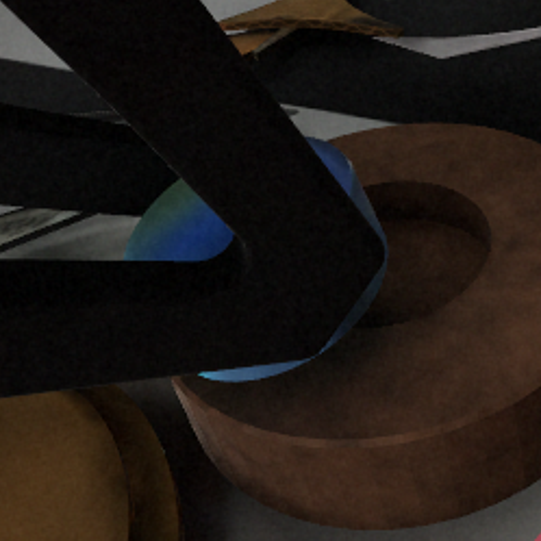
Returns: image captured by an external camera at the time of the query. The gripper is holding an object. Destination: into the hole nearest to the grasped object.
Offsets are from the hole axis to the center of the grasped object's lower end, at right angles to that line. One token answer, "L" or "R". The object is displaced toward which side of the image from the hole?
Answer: L
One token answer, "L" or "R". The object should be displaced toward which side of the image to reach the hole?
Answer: R
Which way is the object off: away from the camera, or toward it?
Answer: toward
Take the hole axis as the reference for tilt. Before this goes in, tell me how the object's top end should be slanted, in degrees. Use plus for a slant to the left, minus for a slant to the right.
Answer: -9.4°
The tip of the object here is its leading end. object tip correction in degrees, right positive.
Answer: -9.4
